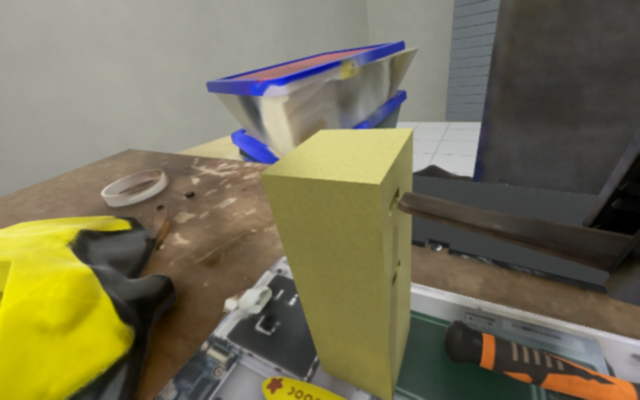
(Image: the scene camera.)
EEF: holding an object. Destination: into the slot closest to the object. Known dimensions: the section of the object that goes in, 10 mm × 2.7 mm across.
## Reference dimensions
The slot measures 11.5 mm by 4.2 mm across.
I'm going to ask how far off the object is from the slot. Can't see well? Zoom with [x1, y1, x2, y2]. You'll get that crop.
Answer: [340, 130, 510, 300]
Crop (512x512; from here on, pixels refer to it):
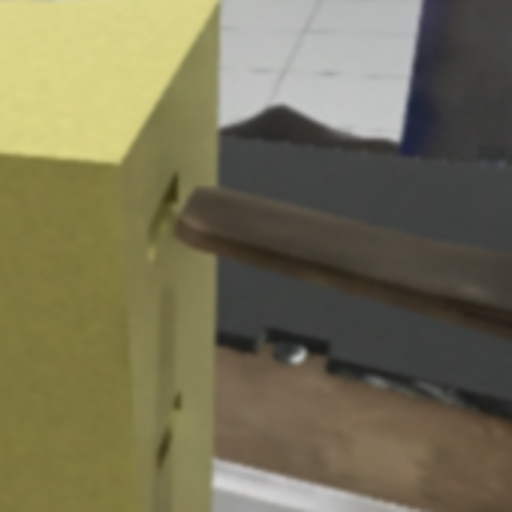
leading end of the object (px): (184, 210)
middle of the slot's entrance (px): (164, 215)
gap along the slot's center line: 1 mm
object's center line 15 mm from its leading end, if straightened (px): (350, 229)
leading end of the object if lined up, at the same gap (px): (179, 217)
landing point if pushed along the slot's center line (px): (169, 209)

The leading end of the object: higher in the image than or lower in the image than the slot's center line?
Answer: higher

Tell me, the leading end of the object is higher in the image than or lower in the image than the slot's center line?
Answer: higher

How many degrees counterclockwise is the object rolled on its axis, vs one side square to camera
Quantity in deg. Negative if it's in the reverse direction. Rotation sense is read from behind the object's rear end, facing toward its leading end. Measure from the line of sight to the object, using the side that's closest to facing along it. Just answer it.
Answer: 27.9

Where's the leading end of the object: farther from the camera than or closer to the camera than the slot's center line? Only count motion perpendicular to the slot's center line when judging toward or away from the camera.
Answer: farther

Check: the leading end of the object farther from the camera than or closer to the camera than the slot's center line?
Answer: farther

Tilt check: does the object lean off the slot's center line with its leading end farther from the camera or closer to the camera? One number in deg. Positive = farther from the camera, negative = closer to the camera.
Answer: -1.5

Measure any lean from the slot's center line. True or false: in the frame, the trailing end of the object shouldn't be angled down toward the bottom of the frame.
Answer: True

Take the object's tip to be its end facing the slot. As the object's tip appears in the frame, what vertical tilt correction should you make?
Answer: Tip tilted down
